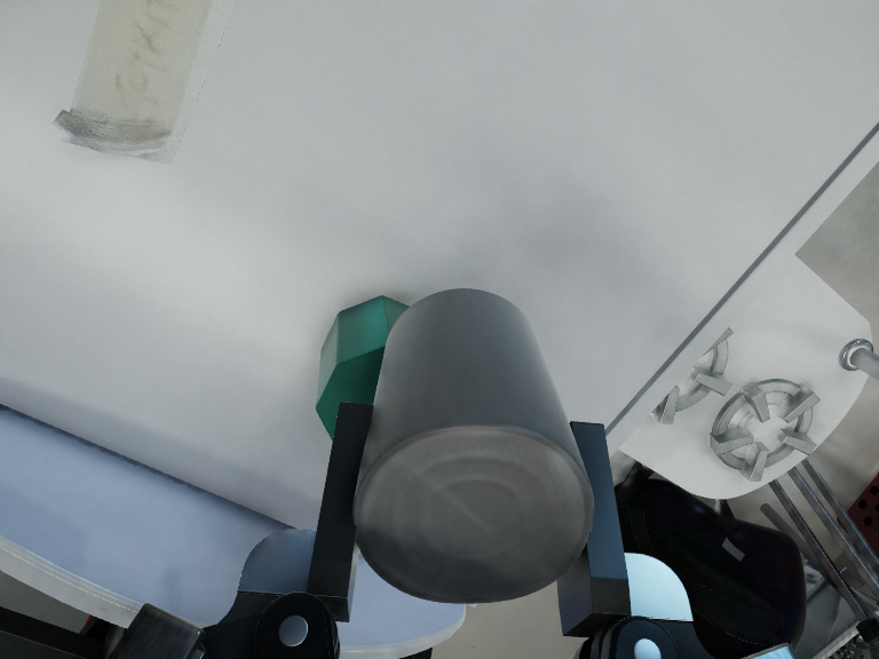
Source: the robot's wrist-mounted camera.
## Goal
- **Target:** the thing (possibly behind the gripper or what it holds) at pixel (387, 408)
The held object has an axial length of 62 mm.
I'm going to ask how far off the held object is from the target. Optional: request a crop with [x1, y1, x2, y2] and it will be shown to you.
[300, 190, 720, 610]
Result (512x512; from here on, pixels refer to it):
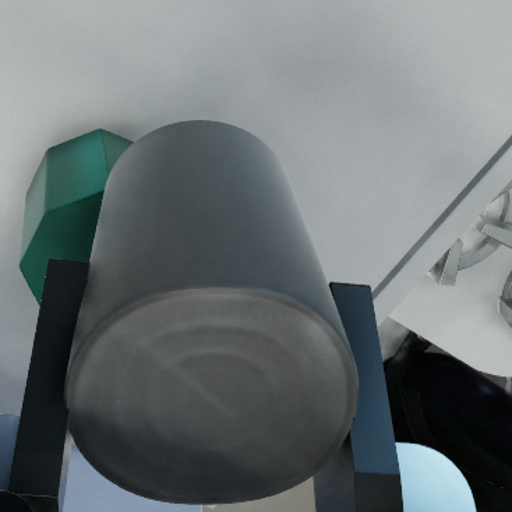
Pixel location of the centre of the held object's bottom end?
(197, 206)
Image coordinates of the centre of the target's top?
(106, 266)
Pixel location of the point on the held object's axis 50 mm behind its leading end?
(207, 354)
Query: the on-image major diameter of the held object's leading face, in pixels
189 px
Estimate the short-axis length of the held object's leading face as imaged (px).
165 px
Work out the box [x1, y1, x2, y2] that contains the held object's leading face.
[104, 118, 292, 284]
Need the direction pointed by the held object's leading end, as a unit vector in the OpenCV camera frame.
[0.00, -0.43, 0.90]
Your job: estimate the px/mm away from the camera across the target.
3.6
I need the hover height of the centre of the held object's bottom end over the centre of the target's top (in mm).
4.1 mm
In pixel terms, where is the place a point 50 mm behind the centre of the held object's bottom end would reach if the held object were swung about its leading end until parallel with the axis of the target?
(253, 343)
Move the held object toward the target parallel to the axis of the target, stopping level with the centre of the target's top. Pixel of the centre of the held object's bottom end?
(194, 198)
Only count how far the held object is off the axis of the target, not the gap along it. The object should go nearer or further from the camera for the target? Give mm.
Further, 11.8 mm.
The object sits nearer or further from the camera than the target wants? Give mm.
Nearer, 11.8 mm.
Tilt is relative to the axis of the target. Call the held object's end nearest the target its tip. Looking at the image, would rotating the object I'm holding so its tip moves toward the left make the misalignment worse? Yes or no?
No
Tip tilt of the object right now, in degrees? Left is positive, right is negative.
-8.7°
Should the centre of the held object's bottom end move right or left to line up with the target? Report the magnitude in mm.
left, 23.8 mm
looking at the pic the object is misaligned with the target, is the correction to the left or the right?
to the left
